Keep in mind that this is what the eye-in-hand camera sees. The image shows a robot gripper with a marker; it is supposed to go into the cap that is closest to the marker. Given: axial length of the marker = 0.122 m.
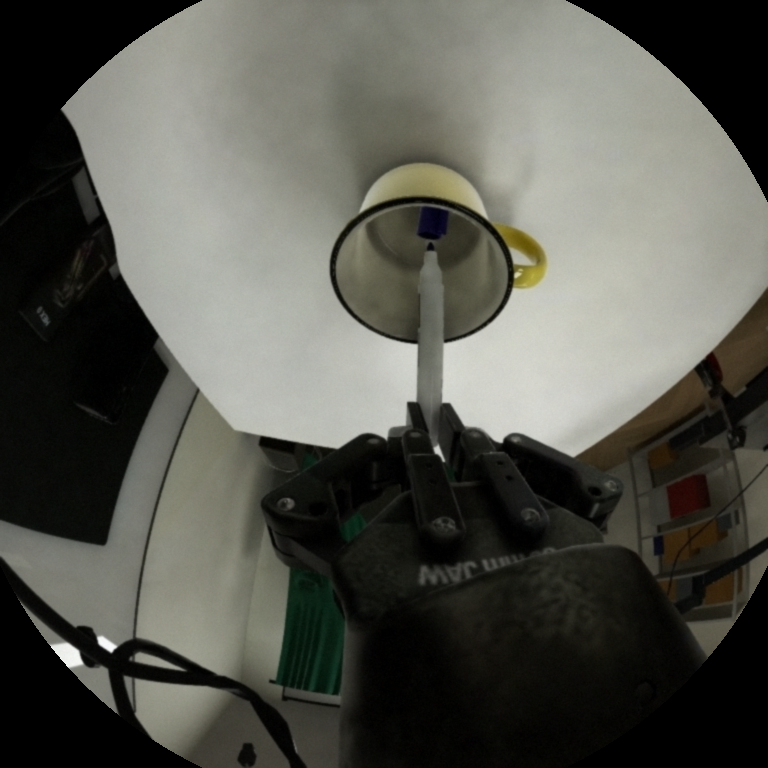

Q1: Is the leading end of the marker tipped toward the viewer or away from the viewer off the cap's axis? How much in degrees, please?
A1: 7° away
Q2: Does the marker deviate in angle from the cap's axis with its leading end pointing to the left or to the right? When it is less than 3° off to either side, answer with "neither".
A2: Left
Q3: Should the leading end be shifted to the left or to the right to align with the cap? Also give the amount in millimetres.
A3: 1 mm left
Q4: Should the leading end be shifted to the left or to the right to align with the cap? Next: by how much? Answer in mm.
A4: 1 mm left
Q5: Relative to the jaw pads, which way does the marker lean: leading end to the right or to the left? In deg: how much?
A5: 0°
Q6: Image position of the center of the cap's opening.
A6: [429, 235]
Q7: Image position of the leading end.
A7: [430, 242]
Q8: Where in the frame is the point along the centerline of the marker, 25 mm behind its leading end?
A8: [431, 280]
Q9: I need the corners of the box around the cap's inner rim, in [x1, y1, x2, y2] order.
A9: [418, 232, 439, 239]
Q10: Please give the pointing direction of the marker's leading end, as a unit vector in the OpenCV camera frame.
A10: [0.02, -1.00, -0.06]
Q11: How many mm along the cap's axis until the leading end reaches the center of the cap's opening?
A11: 5 mm
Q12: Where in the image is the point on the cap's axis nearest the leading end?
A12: [428, 242]
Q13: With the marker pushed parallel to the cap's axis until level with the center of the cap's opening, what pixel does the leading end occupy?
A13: [431, 235]
